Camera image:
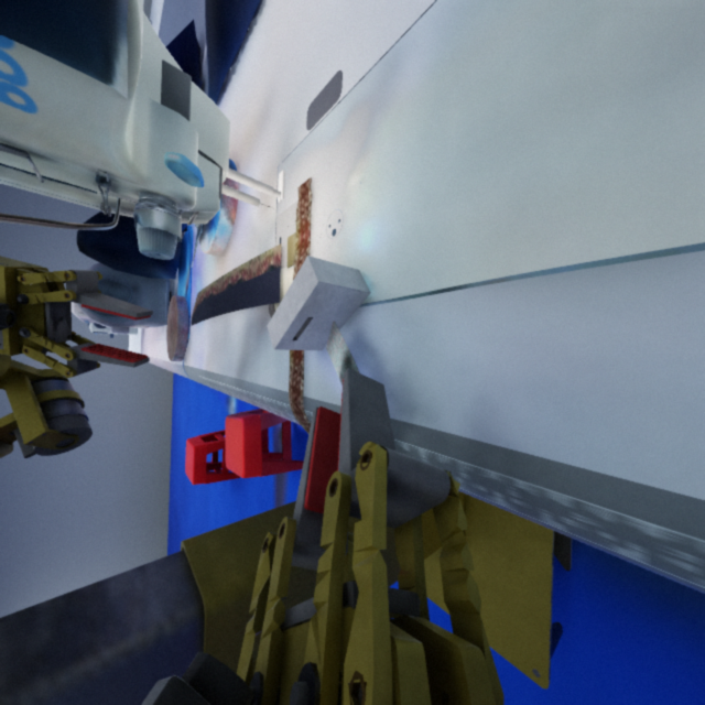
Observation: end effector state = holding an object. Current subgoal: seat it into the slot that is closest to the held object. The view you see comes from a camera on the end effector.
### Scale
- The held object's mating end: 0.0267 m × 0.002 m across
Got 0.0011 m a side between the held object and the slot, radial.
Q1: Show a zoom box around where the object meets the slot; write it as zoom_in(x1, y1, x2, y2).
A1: zoom_in(270, 290, 400, 420)
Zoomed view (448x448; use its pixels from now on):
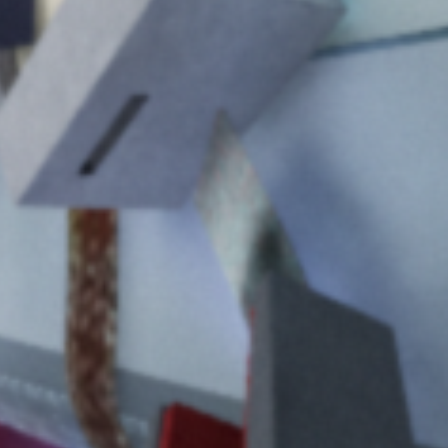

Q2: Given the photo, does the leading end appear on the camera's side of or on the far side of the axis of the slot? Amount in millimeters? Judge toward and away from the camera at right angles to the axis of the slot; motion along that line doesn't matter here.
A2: 1 mm to the camera's side

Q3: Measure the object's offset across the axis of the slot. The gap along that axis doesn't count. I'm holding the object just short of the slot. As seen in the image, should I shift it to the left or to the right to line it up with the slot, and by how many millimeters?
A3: To the left, 18 mm

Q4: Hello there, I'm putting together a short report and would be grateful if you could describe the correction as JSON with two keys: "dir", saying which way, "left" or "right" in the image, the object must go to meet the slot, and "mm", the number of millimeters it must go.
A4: {"dir": "left", "mm": 18}

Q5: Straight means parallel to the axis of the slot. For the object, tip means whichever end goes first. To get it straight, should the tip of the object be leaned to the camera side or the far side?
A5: Lean it 13.8° to the camera side.

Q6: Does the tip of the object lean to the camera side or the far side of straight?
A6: It leans to the far side, by 13.8°.

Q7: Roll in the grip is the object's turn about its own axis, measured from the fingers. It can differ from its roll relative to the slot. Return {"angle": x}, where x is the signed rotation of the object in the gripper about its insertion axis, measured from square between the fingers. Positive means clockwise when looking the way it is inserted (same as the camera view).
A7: {"angle": -16.2}

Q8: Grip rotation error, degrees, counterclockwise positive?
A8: +16.2°

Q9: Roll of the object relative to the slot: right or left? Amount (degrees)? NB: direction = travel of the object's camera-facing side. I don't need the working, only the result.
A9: 14.5 degrees left

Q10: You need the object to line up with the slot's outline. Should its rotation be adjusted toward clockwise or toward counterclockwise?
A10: It should be adjusted toward clockwise.

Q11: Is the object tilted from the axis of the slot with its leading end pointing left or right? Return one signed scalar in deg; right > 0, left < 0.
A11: 1.1

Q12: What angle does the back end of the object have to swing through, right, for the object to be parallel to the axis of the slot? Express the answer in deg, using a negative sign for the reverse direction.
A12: 1.1

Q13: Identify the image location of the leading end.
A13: (207, 156)

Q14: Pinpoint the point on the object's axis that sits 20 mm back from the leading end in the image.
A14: (233, 223)

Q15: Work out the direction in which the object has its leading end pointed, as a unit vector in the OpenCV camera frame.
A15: [-0.30, -0.71, 0.64]

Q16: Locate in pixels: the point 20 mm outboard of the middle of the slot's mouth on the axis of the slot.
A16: (137, 214)

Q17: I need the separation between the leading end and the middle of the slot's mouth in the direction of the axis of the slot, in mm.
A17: 13

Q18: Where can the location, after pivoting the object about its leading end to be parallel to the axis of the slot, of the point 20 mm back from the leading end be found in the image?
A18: (238, 236)

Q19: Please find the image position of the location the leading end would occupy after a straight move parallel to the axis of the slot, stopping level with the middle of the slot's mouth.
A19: (188, 106)

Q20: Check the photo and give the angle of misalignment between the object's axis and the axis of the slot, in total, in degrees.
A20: 13.9
